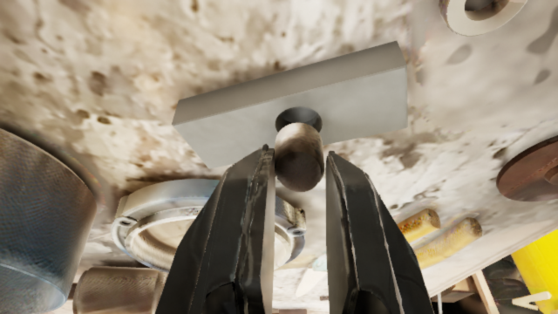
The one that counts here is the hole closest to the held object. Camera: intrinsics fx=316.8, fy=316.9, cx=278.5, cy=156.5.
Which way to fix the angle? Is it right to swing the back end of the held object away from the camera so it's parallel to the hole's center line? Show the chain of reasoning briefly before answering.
If it were straight, the held object would be seen about 50° from end-on
It's seen about 31° from end-on
Its back end leans 50 - 31 = 19° toward the camera, so its leading end points away from the camera
Final answer: Yes
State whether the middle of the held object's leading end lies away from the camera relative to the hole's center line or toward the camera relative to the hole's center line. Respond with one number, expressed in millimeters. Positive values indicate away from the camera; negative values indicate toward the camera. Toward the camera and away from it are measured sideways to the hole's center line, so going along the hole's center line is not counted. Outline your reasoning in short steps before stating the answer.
Leading end at [298, 144], hole at [298, 125]
Gap along the axis ≈ 9.2 mm
Pushed straight in, it lands at [297, 125]
Its miss has a component of 0.3 px away from the camera
Scale that way ≈ 1.89 px/mm
Offset = 0.3 / 1.89 = 0.2 mm
Final answer: 0.2
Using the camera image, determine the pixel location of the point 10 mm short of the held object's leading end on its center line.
[298, 160]
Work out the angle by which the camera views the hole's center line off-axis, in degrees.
46
